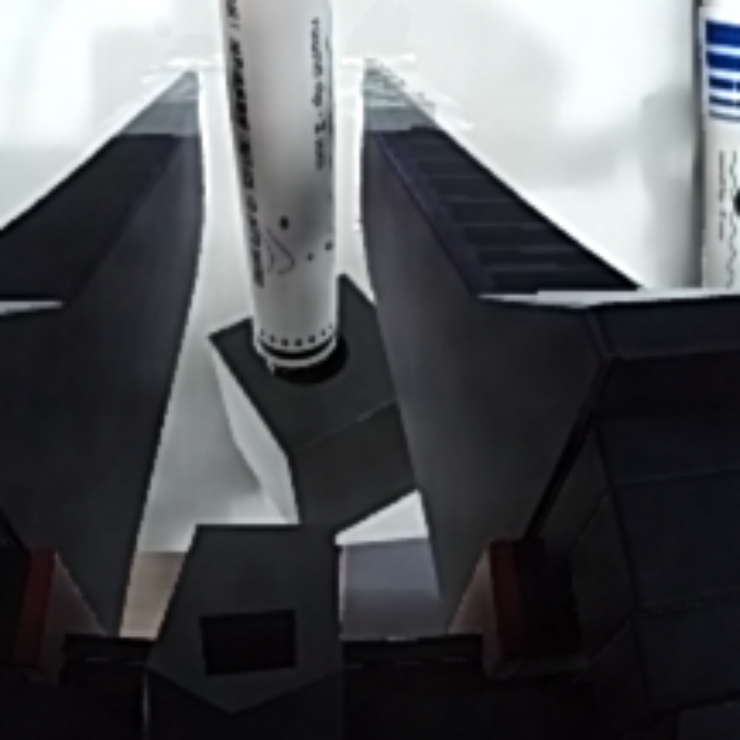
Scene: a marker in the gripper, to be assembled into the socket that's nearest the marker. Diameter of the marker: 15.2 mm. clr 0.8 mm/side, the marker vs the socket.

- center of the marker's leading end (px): [296, 349]
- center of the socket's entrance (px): [307, 353]
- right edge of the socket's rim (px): [348, 347]
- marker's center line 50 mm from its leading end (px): [283, 142]
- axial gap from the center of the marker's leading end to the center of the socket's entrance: 12 mm
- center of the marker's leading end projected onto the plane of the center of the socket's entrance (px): [301, 387]
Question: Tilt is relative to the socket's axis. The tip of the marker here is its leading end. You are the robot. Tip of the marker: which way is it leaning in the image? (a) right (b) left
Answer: b
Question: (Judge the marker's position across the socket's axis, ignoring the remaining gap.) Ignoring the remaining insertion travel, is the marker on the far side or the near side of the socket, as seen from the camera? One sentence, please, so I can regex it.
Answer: It is on the near side.
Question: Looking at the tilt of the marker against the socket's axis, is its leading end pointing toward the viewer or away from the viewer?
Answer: away
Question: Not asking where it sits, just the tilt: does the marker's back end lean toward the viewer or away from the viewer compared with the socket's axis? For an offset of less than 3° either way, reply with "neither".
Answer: toward
